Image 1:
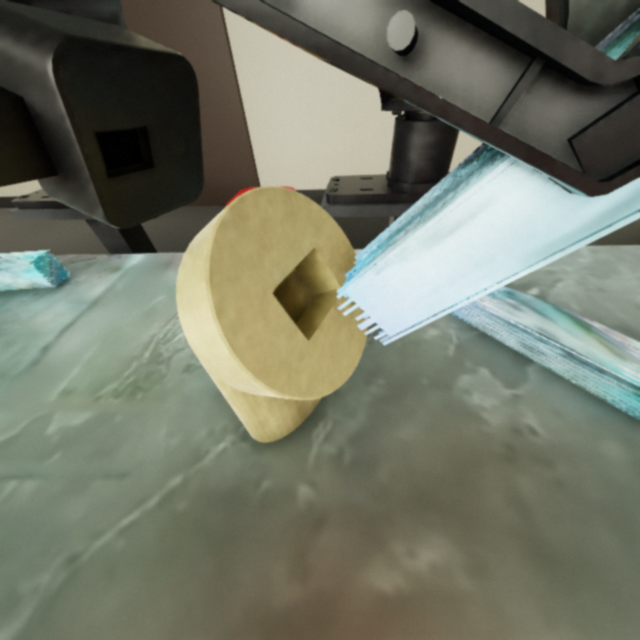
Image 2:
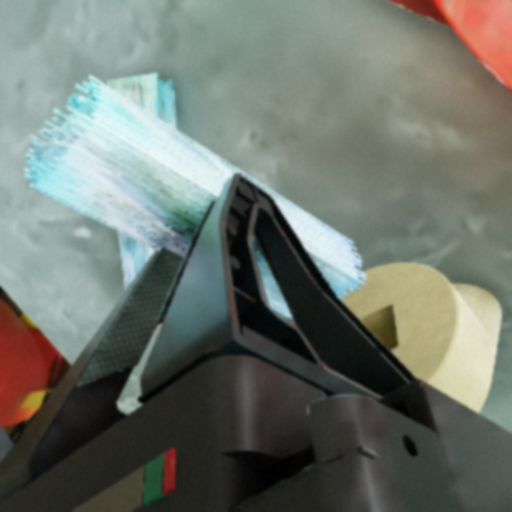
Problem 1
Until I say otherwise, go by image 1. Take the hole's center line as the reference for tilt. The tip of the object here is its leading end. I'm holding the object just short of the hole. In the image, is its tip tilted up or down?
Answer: Down

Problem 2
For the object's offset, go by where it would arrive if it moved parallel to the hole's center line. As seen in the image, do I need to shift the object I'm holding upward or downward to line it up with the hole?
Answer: upward
